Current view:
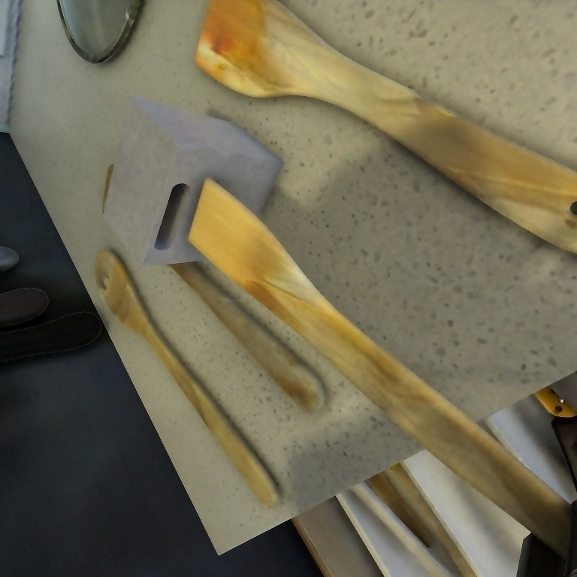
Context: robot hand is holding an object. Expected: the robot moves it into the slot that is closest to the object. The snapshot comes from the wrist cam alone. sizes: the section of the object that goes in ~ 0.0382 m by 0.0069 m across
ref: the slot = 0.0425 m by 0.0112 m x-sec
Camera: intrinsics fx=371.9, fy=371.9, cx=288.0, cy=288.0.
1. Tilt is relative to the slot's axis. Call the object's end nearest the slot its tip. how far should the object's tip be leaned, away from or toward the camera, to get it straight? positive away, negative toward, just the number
-2°
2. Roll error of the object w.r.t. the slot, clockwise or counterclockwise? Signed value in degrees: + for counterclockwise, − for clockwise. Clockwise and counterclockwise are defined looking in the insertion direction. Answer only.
0
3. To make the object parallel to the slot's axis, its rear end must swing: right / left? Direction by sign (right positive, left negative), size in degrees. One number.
-5
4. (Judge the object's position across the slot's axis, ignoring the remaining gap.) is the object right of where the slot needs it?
yes
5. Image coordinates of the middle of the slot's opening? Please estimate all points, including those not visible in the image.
x=172, y=218
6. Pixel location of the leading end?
x=198, y=209
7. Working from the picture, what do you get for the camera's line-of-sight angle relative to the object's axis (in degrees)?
46 deg
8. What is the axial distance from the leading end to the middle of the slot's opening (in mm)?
4.1 mm
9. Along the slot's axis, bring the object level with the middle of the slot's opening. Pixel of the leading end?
x=194, y=205
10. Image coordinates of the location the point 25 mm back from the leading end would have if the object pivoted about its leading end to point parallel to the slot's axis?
x=224, y=237
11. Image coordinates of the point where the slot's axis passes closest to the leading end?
x=175, y=223
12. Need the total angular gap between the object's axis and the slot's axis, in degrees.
5 deg
